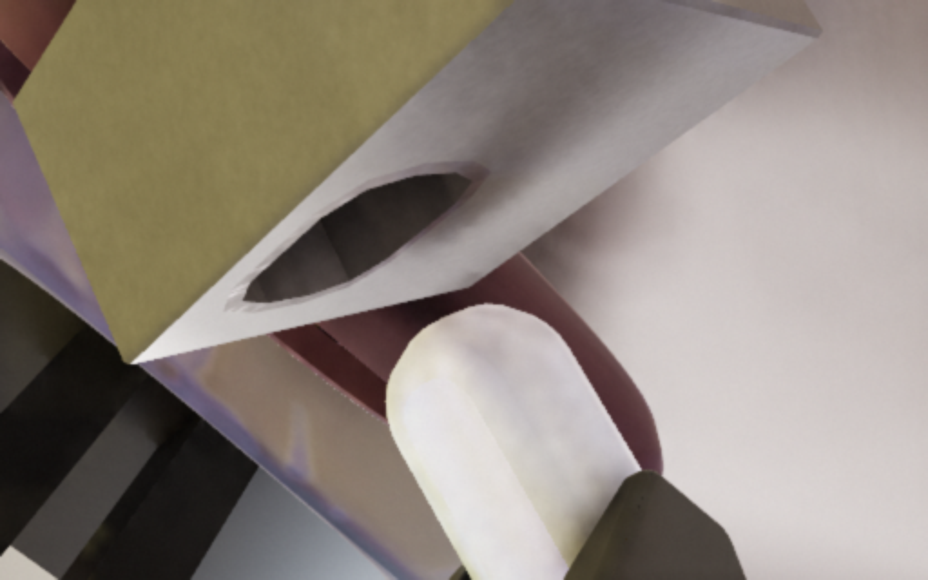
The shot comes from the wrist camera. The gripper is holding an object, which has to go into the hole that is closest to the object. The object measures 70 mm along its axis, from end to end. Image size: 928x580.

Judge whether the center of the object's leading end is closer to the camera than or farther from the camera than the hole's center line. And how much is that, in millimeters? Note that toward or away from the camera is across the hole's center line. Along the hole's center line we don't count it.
Farther, 19 mm
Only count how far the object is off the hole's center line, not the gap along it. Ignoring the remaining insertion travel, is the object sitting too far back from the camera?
Yes.
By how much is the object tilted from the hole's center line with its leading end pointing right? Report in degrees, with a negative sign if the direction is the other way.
-3
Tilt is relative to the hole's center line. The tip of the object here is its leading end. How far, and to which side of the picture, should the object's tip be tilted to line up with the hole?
3° to the right
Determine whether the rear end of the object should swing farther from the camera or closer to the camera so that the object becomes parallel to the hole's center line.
Closer
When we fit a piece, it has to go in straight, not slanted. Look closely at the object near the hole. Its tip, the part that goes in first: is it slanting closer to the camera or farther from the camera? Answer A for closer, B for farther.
A
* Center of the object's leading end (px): (439, 321)
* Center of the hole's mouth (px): (357, 241)
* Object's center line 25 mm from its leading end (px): (545, 504)
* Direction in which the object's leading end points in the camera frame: [-0.50, -0.86, 0.13]
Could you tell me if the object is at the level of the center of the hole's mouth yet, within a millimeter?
No
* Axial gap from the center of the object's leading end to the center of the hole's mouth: 8 mm
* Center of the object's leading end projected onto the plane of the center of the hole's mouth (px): (410, 265)
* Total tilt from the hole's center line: 5 deg
